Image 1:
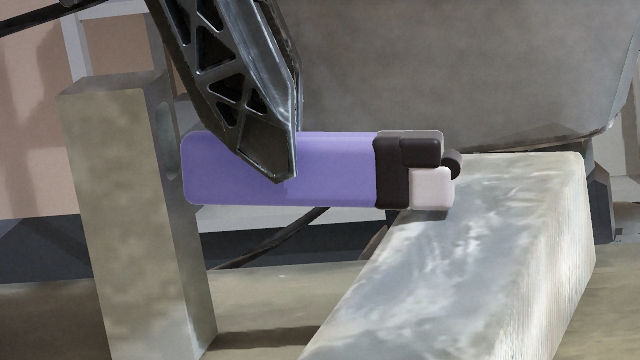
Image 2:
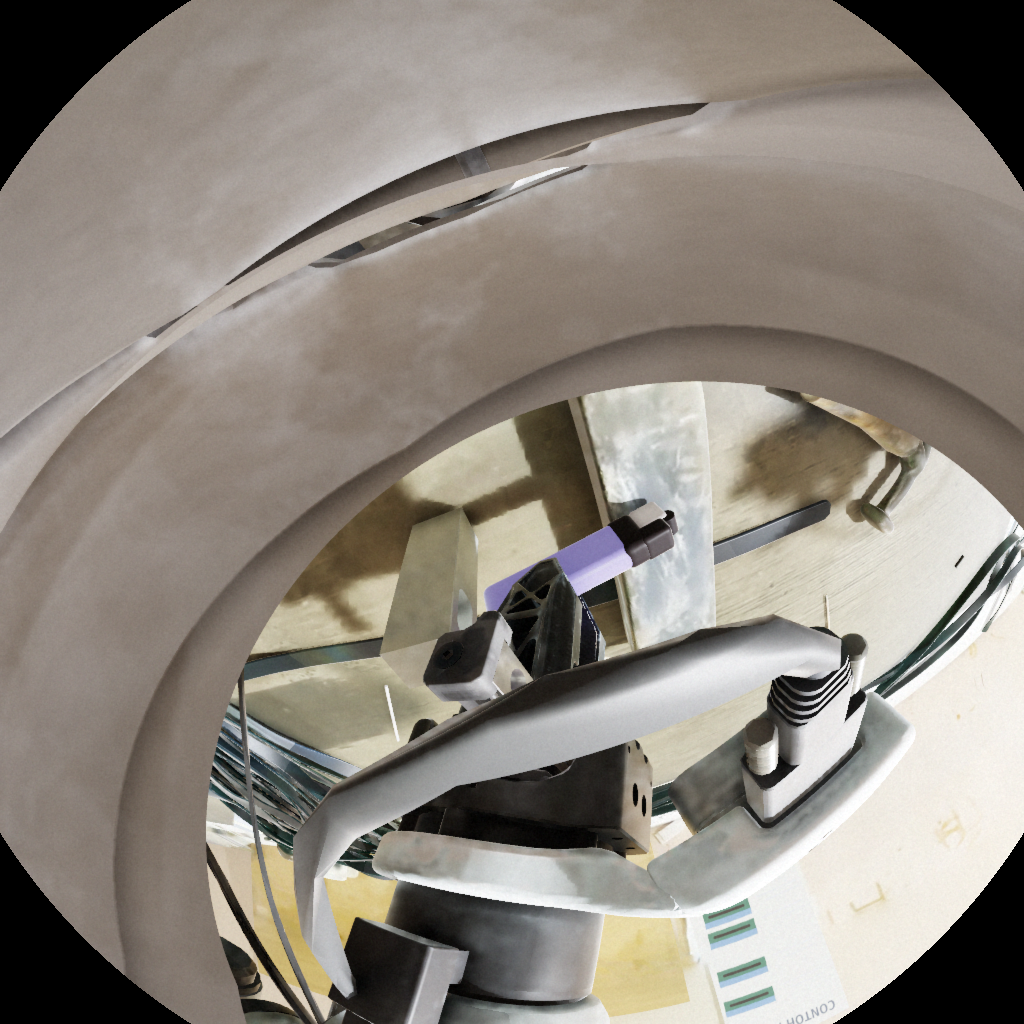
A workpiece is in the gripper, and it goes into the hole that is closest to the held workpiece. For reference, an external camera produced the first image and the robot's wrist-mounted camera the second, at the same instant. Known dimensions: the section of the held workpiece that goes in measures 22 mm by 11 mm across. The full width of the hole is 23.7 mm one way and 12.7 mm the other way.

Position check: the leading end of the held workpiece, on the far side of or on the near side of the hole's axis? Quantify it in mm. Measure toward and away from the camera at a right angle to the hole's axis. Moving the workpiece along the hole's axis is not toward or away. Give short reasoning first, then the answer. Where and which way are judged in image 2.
Image 2: leading end at [488, 612], hole at [465, 615]
Image 1: leading end at [183, 167], hole at [167, 140]
Let g be the gap along the axis, d the offset away from image 2's camera, and s the offset downward in image 2
s ≈ 1.4 mm
In image 2 it looks 9.3 mm out along the axis: 0.95 g + 0.31 d = 9.3
In image 1 it looks 8.4 mm across the axis (down is positive): 0.91 d - 0.41 s = 8.4
Solving: g = 6.6 mm, d = 9.9 mm
Answer: Far side, 9.9 mm
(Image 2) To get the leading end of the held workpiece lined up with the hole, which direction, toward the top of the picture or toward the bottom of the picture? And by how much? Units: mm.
Up, 1.4 mm
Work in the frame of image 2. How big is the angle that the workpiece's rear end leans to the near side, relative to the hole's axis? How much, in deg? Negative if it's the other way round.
-2
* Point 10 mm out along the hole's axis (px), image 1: [198, 138]
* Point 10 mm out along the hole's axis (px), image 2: [489, 608]
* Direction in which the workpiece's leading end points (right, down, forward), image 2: [-0.89, 0.46, 0.07]
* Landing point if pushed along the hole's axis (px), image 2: [473, 616]
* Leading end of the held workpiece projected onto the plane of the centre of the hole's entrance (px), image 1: [163, 169]
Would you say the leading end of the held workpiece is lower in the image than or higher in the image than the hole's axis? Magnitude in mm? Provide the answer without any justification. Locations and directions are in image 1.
Lower, 8.5 mm
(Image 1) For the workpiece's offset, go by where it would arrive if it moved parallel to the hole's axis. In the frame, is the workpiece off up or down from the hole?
down
